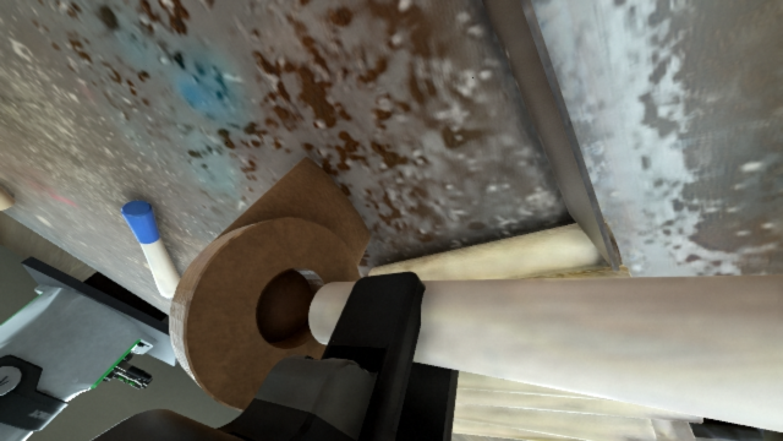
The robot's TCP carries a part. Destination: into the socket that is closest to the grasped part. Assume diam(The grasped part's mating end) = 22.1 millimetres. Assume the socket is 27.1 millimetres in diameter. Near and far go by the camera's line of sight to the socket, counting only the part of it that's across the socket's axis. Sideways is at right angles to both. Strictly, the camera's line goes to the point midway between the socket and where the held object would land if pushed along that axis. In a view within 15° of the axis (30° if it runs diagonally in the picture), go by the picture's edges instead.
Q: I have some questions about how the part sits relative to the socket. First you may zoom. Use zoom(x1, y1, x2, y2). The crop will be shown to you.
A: zoom(220, 70, 580, 430)
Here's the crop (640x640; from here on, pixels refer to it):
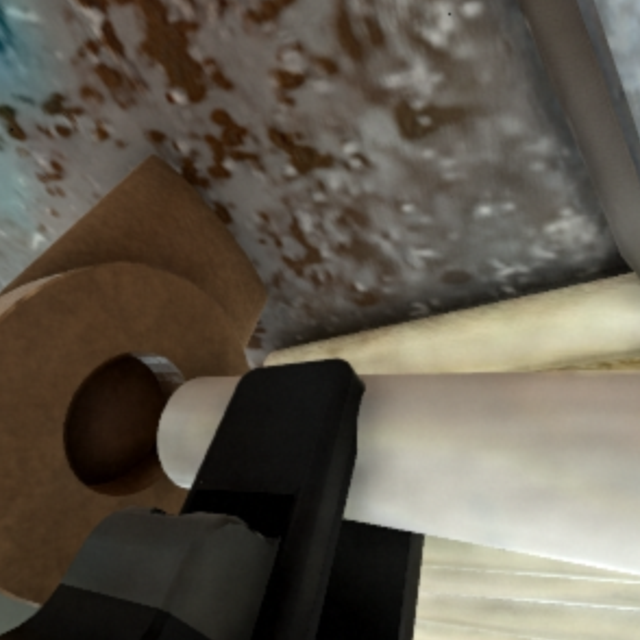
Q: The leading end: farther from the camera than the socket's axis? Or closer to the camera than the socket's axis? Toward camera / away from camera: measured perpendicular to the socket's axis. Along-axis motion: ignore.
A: farther
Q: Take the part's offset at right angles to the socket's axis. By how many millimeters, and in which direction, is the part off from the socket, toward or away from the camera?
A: 13 mm away from the camera
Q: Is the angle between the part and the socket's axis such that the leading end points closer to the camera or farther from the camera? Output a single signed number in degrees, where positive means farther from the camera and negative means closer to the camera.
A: -4
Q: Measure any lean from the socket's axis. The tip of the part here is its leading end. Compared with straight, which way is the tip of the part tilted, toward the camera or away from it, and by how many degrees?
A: Toward the camera, 4°
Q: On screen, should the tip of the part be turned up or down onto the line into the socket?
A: up
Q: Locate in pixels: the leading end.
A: (200, 430)
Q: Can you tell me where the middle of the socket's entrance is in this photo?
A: (135, 421)
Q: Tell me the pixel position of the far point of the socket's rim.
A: (190, 430)
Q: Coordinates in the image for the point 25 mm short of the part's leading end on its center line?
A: (293, 438)
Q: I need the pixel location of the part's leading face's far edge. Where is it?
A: (236, 437)
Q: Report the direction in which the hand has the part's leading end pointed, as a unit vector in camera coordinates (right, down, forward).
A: [-0.80, 0.14, 0.58]
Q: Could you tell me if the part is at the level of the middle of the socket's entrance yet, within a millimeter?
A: no
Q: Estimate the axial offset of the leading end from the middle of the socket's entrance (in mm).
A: 4
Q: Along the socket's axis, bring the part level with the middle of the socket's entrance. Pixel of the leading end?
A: (188, 428)
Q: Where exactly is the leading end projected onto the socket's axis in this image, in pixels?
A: (146, 423)
